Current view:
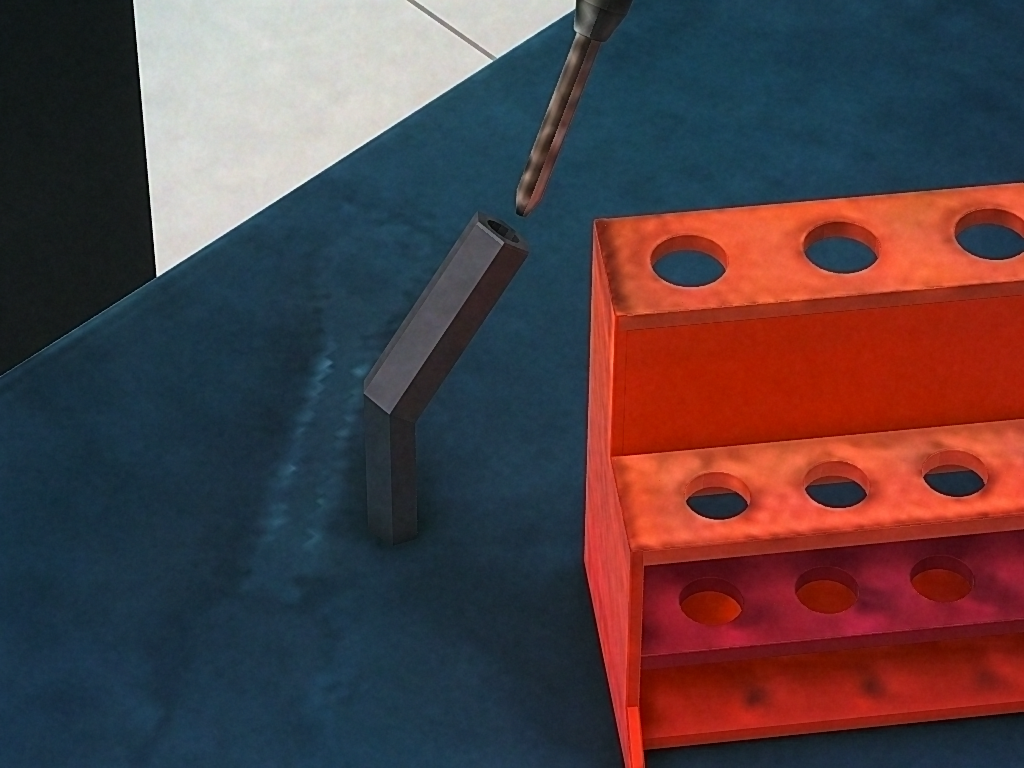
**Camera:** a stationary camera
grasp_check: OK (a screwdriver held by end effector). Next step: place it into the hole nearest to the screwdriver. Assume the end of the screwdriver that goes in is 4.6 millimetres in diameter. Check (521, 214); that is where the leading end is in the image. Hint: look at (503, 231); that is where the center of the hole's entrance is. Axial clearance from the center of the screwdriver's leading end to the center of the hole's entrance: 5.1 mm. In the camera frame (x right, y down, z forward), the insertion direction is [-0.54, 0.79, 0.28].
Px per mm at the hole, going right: 5.7
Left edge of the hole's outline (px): (487, 220)
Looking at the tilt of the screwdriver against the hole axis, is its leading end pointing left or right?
Right
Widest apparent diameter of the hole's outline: 38 px
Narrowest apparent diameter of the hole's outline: 9 px
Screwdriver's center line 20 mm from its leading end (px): (561, 109)
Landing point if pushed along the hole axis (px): (505, 238)
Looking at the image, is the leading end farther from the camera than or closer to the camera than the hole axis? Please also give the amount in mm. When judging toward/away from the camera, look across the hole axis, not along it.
3.1 mm closer
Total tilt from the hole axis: 12.5°
